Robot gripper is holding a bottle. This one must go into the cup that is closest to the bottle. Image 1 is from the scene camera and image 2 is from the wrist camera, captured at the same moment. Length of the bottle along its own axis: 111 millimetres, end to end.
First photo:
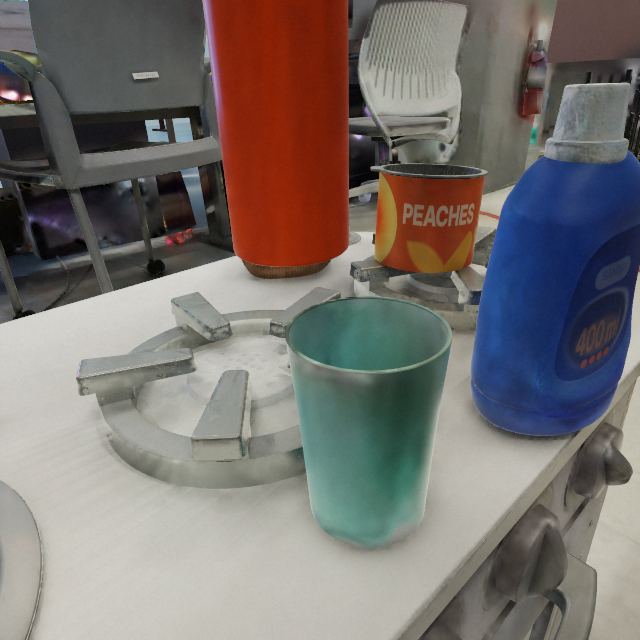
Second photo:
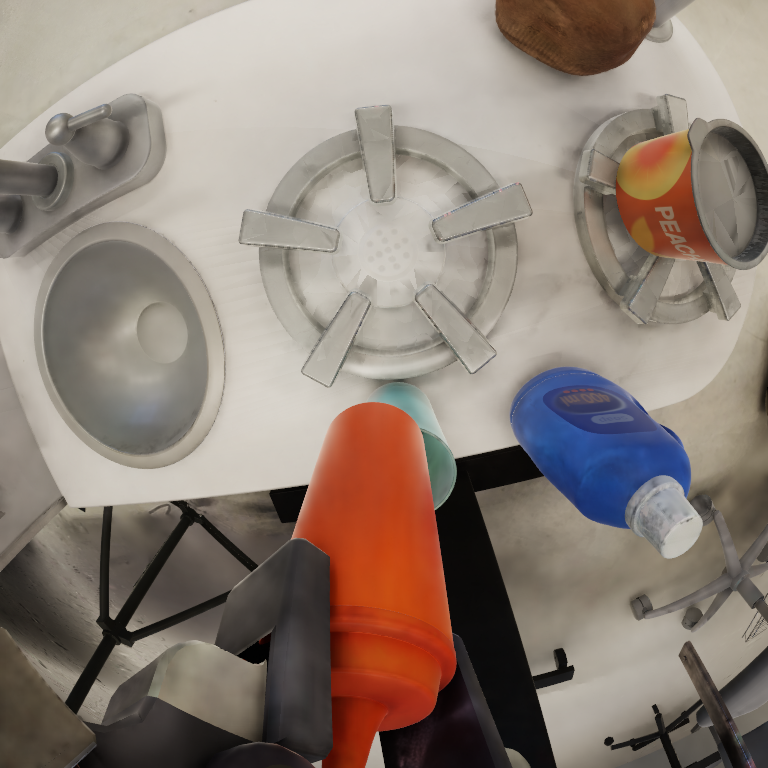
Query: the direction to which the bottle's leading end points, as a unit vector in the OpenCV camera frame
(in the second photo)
[0.02, -0.34, 0.94]
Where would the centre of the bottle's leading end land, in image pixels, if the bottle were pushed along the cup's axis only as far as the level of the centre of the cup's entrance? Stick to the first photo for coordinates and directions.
[295, 307]
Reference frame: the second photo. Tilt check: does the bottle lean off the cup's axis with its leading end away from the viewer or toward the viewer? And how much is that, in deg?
1 degree toward
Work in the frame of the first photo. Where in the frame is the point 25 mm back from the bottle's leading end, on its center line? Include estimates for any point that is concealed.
[286, 160]
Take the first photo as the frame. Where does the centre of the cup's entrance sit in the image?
[367, 328]
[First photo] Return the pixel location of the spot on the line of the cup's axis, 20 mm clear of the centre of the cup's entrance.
[367, 261]
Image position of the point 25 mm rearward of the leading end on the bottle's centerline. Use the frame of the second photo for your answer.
[370, 488]
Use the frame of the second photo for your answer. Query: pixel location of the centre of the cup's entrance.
[400, 477]
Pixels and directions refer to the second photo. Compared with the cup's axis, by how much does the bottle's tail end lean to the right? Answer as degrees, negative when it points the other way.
0
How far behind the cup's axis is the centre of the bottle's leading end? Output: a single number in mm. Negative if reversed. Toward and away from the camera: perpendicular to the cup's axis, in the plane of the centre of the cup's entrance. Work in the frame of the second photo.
-24.5
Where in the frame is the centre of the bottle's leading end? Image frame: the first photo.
[291, 247]
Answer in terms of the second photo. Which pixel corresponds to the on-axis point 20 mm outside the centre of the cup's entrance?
[401, 505]
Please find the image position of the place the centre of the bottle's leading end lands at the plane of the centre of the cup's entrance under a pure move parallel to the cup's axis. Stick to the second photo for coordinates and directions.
[376, 423]
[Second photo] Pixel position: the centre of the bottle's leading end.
[374, 446]
